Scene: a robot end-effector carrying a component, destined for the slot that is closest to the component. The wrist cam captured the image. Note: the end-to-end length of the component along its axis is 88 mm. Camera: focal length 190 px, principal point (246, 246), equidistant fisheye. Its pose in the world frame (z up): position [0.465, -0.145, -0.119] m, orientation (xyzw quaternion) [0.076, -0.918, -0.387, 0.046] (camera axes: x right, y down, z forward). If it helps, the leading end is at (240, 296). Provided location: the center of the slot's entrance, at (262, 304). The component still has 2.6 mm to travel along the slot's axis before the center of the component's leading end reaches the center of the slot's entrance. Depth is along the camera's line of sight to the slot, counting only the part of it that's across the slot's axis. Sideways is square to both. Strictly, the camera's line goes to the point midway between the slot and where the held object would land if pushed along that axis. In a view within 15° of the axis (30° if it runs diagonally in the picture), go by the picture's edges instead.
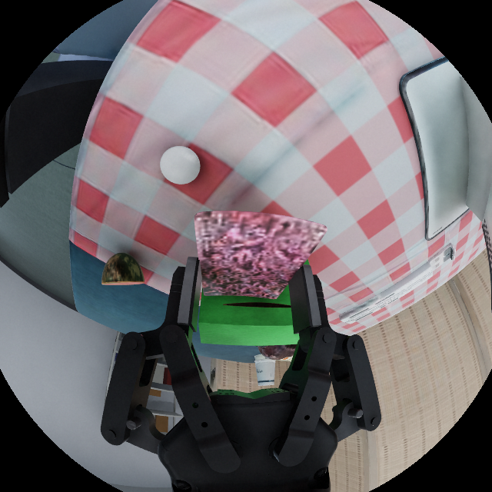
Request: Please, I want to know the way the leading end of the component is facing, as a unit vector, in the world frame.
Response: [-0.04, 0.99, -0.14]
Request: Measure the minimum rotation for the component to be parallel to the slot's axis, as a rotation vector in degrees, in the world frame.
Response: [8, 0, -2]
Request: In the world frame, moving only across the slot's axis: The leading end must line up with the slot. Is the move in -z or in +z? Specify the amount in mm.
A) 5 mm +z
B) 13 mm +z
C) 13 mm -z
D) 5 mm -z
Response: A
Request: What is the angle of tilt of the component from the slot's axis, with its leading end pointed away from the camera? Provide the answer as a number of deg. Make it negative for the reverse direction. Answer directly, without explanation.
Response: 8
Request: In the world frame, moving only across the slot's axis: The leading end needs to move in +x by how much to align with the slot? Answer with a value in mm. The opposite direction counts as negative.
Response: -18
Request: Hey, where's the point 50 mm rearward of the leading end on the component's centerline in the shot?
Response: (250, 264)
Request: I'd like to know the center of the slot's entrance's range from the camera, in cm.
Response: 15.3 cm
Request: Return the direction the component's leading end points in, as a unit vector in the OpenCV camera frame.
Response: [-0.14, 0.59, 0.80]
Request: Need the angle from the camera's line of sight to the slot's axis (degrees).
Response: 30 deg
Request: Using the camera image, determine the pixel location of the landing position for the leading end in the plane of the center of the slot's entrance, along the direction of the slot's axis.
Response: (240, 298)
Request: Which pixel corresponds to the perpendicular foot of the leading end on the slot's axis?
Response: (263, 303)
